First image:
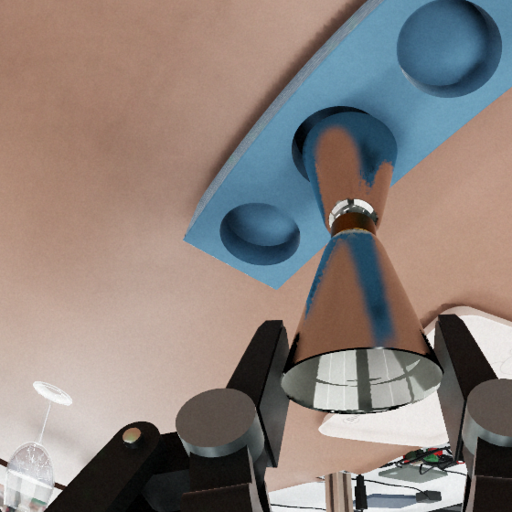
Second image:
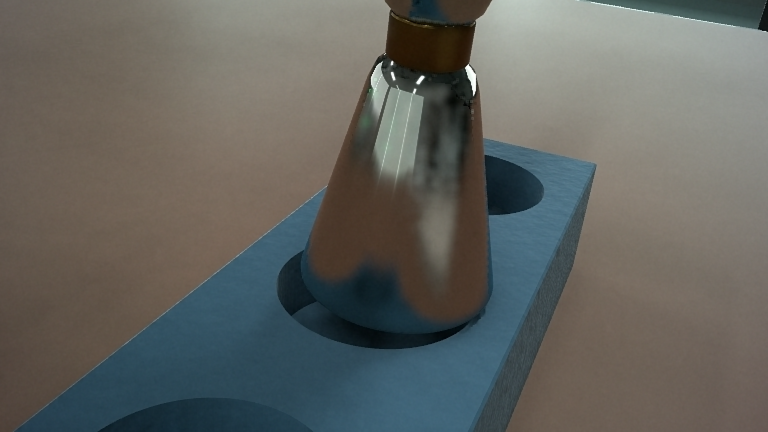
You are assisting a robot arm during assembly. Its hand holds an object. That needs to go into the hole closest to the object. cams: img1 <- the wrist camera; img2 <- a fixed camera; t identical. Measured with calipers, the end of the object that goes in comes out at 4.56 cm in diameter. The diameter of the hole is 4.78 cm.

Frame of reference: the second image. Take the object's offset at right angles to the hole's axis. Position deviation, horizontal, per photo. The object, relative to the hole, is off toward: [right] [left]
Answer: Right
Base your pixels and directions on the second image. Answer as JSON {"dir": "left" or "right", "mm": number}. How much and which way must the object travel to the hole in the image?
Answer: {"dir": "left", "mm": 4}
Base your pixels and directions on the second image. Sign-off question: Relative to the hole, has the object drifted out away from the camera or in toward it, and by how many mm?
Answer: Out away from the camera, 2 mm
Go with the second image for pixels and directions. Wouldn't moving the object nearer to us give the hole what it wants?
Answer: Yes
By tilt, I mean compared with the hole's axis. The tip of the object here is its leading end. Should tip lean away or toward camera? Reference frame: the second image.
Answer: toward
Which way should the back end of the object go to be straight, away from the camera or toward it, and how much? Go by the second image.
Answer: Away from the camera, 4 degrees.
